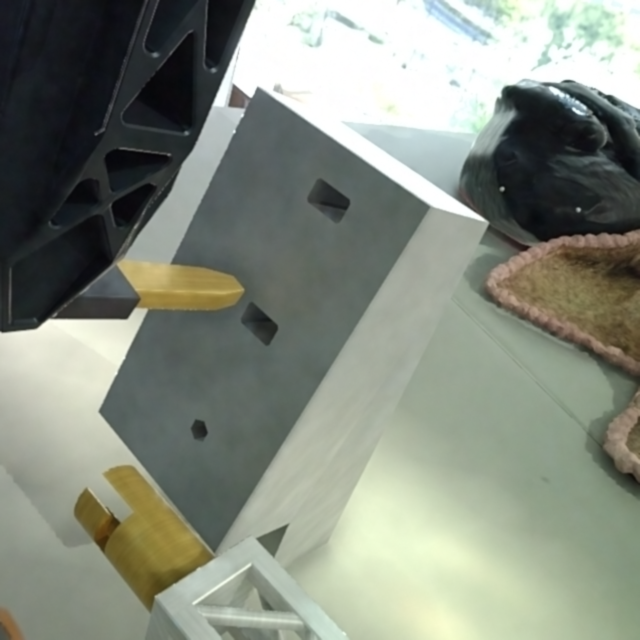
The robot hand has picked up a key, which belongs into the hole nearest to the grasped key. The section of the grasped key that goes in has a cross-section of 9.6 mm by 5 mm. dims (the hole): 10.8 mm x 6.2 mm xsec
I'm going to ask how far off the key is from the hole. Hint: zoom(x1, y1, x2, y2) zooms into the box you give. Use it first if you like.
zoom(60, 150, 310, 400)
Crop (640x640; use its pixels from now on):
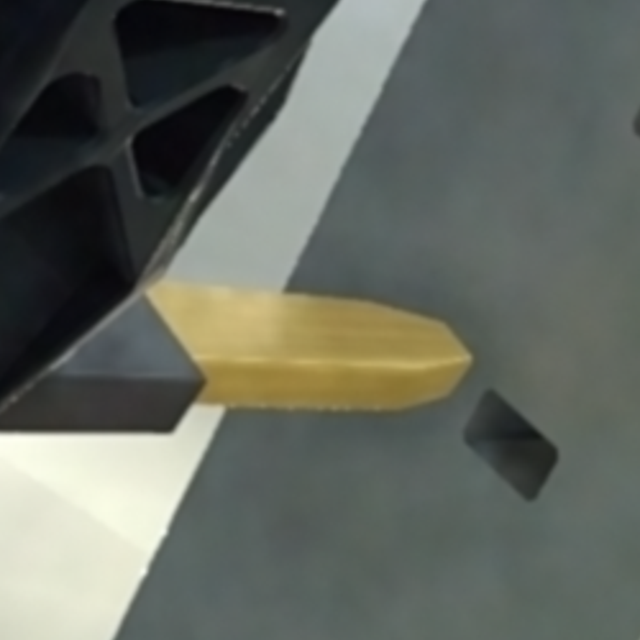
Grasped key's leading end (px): (446, 359)
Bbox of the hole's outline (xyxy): [459, 384, 562, 506]
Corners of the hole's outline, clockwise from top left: (488, 384), (562, 452), (531, 506), (459, 437)
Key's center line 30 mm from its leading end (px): (192, 344)
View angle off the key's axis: 40°
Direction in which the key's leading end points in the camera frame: [0.54, 0.00, 0.84]
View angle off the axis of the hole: 39°
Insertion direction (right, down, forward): [0.56, -0.02, 0.83]
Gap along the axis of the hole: 0.6 cm
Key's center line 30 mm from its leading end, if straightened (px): (187, 352)
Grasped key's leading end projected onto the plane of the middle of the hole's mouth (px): (490, 360)
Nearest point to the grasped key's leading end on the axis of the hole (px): (466, 446)

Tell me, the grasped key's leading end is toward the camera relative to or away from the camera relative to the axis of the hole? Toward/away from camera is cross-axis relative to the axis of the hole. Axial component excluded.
Away

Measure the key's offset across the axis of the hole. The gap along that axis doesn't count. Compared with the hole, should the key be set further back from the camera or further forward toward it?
Further forward

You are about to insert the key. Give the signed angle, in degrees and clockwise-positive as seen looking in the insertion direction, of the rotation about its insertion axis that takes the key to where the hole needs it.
-8°

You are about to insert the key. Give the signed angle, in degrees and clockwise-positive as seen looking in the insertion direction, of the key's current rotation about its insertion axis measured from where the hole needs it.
+8°

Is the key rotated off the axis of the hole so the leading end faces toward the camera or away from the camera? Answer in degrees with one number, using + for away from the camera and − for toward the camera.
+1

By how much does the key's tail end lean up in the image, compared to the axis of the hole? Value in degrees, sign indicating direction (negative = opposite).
+1

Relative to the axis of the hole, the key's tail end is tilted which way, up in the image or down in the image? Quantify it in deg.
Up, 1°
